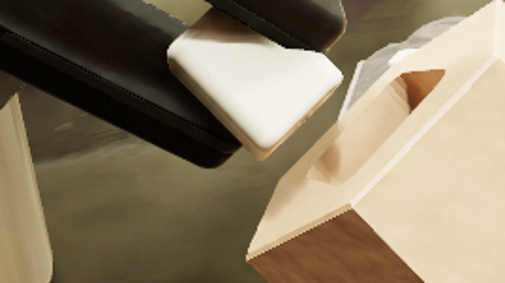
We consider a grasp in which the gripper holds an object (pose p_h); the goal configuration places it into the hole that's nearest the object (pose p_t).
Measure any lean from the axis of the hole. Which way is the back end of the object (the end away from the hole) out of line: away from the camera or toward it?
Away from the camera

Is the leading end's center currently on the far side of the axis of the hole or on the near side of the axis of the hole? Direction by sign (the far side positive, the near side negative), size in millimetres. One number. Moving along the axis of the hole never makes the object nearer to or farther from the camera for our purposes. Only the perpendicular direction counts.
+3

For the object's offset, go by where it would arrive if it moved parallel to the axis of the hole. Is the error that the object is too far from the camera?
Yes
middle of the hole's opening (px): [373, 125]
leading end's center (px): [301, 122]
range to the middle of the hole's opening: 14.5 cm
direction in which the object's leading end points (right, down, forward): [0.70, 0.71, 0.10]
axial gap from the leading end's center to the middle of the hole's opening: 6 mm
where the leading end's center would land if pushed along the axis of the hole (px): [334, 155]
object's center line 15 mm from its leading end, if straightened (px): [218, 35]
